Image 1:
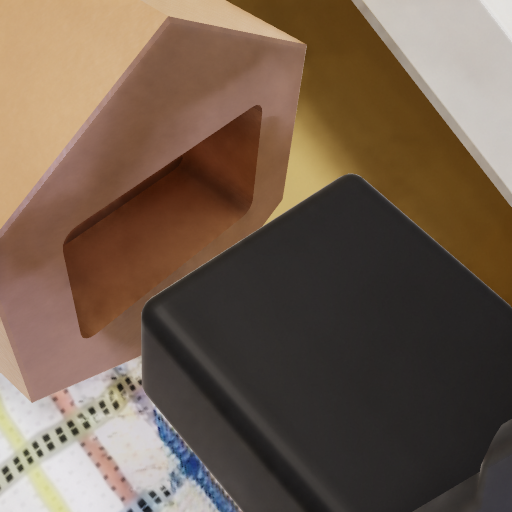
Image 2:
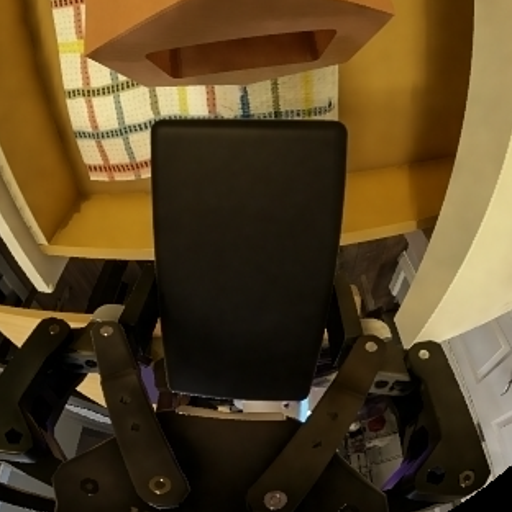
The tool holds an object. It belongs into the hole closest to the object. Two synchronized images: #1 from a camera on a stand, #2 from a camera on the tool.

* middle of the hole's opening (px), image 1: (173, 220)
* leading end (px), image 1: (243, 274)
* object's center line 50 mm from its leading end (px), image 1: (372, 406)
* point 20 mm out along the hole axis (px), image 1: (224, 257)
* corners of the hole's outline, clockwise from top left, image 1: (59, 237), (263, 99), (251, 209), (82, 344)
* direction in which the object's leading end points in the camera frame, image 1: [-0.66, -0.66, 0.36]
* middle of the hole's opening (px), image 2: (242, 56)
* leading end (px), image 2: (249, 118)
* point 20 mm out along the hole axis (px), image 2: (248, 101)
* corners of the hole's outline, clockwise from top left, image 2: (140, 54), (340, 28), (317, 61), (173, 79)
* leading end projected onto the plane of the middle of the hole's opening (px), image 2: (242, 57)
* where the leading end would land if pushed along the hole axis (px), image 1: (173, 223)
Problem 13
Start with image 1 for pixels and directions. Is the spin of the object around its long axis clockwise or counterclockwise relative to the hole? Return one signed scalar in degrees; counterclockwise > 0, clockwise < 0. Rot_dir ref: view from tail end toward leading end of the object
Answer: 1
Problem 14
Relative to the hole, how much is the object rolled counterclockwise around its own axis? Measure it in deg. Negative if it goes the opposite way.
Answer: 1
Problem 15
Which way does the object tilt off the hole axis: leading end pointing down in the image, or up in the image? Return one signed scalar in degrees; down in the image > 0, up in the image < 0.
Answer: -9
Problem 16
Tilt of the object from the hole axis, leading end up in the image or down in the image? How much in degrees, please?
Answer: up, 9°
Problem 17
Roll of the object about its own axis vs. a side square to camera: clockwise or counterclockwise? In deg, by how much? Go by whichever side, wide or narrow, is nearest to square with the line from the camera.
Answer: clockwise, 28°
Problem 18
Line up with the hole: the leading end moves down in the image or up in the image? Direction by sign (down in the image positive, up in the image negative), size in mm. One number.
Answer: -0.7
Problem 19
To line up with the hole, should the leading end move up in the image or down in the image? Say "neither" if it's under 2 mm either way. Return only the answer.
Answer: neither
